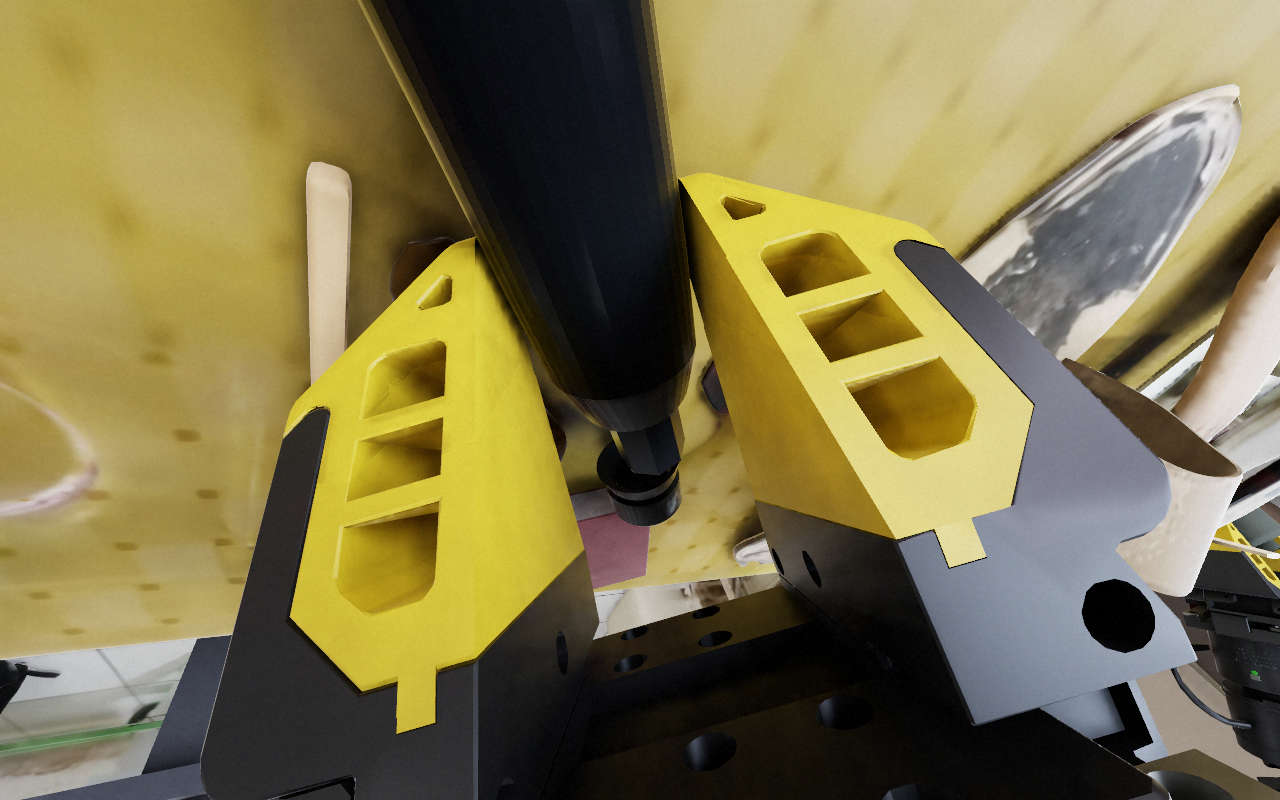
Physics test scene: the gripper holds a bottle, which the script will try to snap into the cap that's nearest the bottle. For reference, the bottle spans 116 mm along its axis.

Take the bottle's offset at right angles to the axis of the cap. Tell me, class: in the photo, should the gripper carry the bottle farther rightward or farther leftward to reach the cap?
It should carry it farther leftward.

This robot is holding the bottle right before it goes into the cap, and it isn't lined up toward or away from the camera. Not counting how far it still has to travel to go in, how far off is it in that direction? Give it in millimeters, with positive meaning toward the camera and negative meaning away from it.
+4.5 mm

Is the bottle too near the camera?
Yes

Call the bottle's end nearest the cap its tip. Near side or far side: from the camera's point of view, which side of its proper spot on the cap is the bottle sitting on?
Near side

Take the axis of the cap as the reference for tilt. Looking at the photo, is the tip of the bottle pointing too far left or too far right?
It's pointing too far right.

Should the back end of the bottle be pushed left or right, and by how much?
Right, 4°

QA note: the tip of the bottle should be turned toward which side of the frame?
Left
